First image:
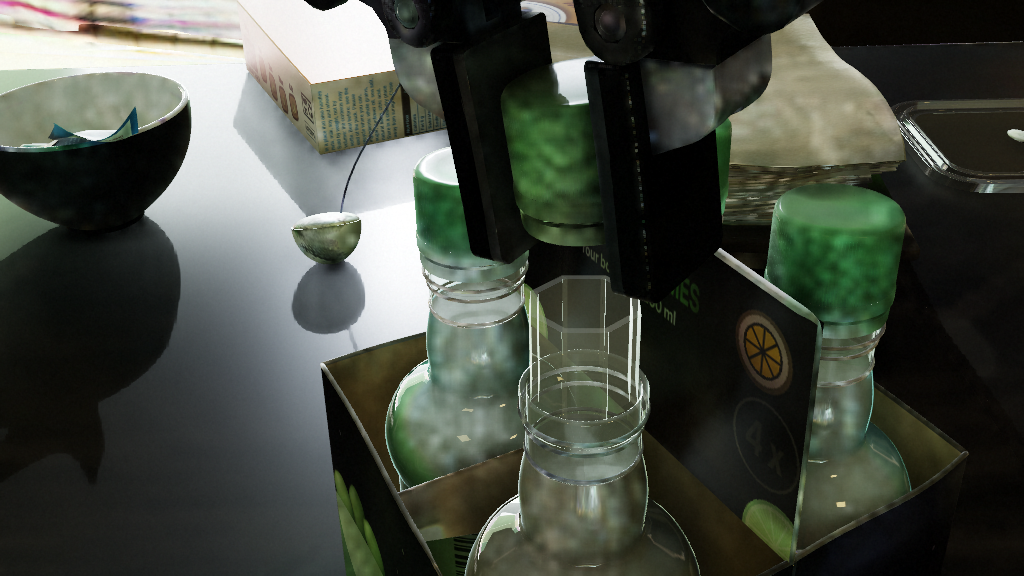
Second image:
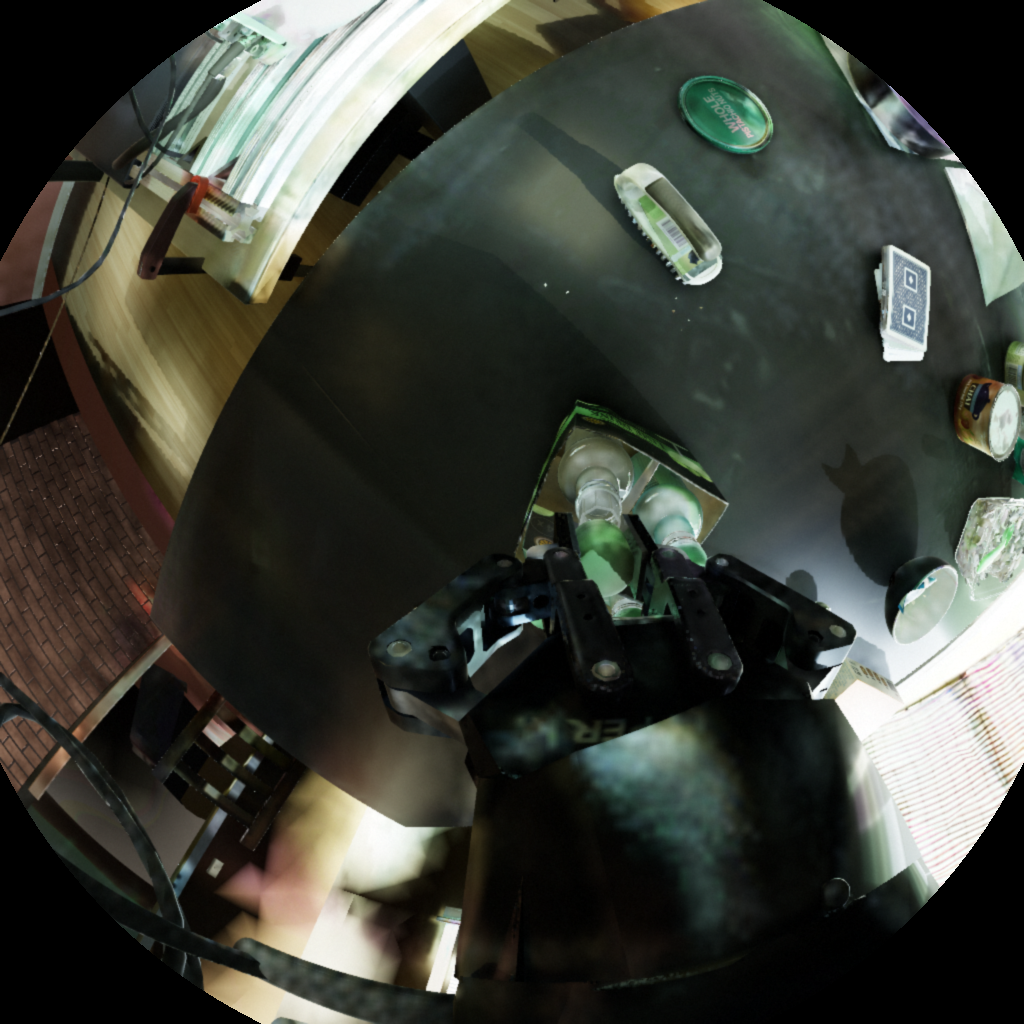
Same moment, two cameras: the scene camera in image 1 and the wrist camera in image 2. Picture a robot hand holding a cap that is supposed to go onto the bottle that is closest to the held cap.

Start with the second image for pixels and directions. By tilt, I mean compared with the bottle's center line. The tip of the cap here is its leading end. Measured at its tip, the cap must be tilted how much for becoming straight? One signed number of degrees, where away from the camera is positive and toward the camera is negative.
-3°
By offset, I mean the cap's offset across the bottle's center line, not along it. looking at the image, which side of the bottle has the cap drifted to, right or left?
left
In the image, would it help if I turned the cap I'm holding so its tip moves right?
Yes
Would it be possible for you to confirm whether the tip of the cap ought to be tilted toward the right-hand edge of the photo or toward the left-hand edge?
It ought to be tilted toward the right-hand edge.
